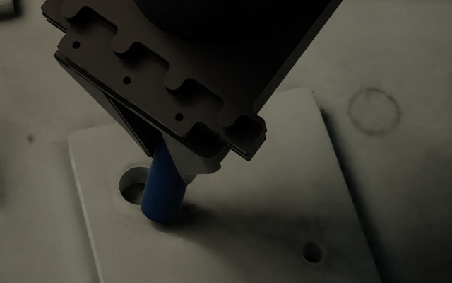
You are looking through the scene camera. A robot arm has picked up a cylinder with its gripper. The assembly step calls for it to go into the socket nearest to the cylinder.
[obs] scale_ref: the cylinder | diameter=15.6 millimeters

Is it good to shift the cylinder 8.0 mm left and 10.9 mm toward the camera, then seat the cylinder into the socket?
No. That move goes the wrong way. Swing the cylinder's back end 7° left and 9° toward the camera, pivoting on its bottom. Shift the cylinder 8.0 mm left and 10.9 mm away from the camera. Then guide it straight in.
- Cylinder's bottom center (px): (159, 207)
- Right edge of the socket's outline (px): (162, 186)
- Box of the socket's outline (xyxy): [119, 166, 162, 204]
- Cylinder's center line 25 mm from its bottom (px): (171, 169)
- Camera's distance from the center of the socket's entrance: 49.5 cm
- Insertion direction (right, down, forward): [-0.08, 0.50, 0.86]
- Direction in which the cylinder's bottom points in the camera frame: [-0.21, 0.61, 0.76]
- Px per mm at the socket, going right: 2.5
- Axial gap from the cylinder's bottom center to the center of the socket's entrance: 3.4 mm
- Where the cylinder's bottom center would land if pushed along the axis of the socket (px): (159, 211)
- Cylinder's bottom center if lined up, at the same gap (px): (141, 181)
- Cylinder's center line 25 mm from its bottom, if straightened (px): (162, 177)
